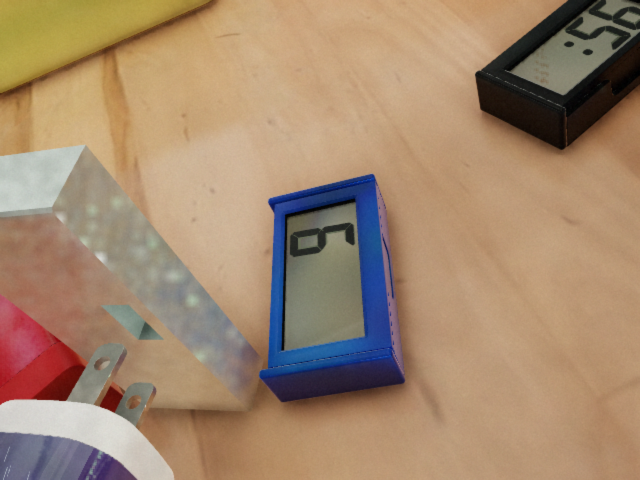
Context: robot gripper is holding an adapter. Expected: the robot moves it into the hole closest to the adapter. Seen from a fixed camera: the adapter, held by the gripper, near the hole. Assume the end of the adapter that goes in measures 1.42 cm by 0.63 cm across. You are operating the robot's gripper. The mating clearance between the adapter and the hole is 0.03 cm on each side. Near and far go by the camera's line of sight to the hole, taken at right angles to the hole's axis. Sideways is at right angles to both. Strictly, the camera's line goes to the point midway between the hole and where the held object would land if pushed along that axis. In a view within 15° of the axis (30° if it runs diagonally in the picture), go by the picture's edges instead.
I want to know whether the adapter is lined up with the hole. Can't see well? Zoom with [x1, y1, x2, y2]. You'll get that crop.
[0, 180, 300, 480]
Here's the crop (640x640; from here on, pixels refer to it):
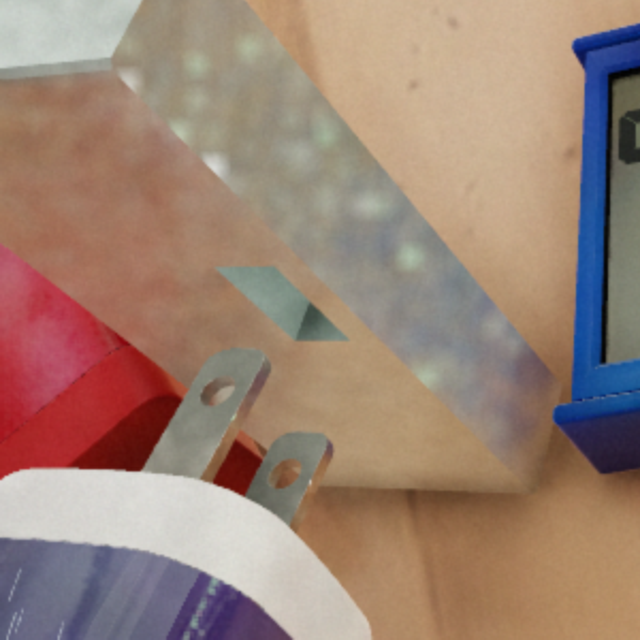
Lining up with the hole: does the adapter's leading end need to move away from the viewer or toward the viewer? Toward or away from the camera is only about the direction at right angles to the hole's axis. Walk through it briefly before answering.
Leading end at (278, 395), hole at (284, 305)
Gap along the axis ≈ 10.9 mm
Pushed straight in, it lands at (316, 292)
Its miss has a component of 22.0 px toward the viewer
Scale that way ≈ 4.26 px/mm
Offset = 22.0 / 4.26 = 5.2 mm
=> away
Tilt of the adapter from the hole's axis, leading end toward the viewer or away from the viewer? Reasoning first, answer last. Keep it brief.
If it were straight, the adapter would be seen about 70° from end-on
It's seen about 62° from end-on
Its back end leans 70 - 62 = 8° toward the viewer, so its leading end points away from the viewer
=> away
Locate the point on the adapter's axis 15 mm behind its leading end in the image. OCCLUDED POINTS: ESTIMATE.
(202, 541)
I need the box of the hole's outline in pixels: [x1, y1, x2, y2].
[214, 265, 350, 340]
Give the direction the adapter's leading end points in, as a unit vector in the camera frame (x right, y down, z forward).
[0.22, -0.68, 0.70]
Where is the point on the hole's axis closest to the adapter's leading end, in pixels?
(245, 405)
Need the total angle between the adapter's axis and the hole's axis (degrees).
10
